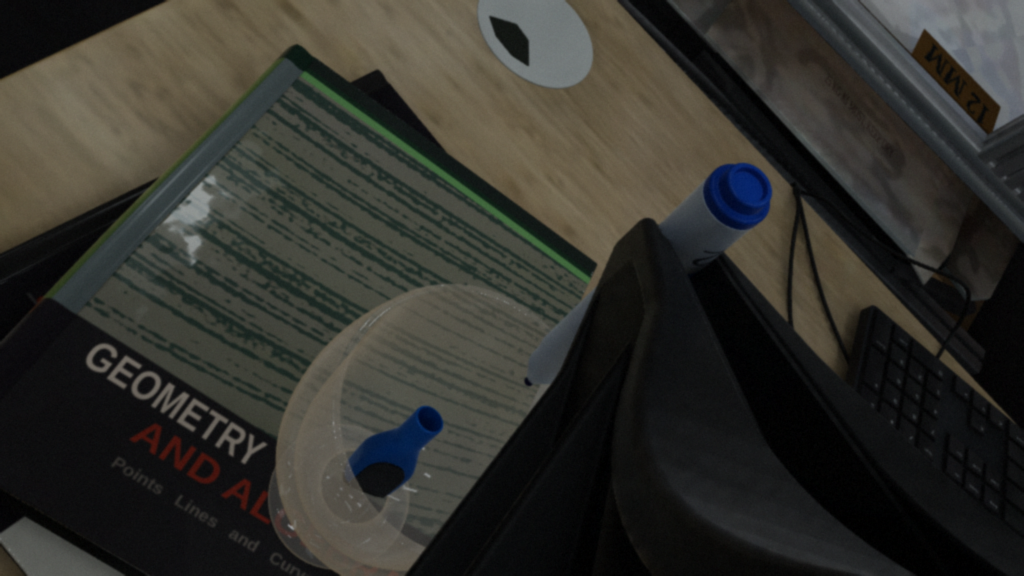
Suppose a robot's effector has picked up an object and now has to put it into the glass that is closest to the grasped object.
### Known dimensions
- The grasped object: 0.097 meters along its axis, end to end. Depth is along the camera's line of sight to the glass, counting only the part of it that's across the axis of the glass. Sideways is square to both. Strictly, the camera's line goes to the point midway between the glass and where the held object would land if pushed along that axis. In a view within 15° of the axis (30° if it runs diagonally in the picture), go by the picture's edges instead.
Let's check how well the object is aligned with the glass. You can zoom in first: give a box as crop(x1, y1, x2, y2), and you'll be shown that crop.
crop(260, 56, 780, 576)
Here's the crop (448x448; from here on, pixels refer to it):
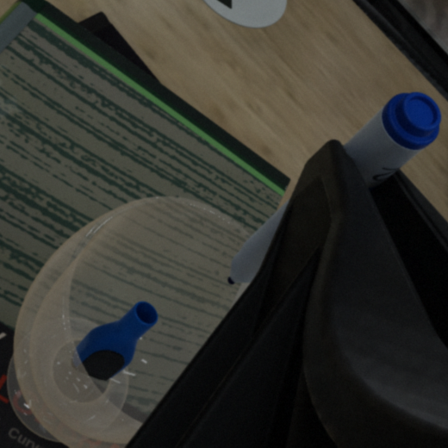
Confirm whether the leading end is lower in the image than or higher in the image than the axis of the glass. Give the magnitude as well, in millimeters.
higher, 0.4 mm
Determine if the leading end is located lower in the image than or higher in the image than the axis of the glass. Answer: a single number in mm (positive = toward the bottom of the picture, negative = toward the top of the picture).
-0.4
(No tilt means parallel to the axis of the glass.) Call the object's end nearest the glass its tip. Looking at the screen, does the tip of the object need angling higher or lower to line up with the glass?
Higher
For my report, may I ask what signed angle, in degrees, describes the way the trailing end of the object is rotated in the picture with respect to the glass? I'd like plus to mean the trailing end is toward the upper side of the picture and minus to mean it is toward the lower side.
+5°
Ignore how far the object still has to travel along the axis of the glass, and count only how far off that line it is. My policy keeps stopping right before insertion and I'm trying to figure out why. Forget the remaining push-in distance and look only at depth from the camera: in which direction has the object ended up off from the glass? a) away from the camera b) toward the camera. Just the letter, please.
a
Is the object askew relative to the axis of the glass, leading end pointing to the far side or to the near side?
far side
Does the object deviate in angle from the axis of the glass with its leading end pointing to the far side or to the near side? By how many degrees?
far side, 7°
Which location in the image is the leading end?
(230, 281)
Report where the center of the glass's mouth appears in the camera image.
(183, 310)
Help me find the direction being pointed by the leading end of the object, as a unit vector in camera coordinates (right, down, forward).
[-0.31, 0.39, 0.86]
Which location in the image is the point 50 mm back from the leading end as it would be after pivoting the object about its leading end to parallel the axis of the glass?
(333, 220)
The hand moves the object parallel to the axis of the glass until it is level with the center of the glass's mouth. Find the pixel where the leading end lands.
(186, 307)
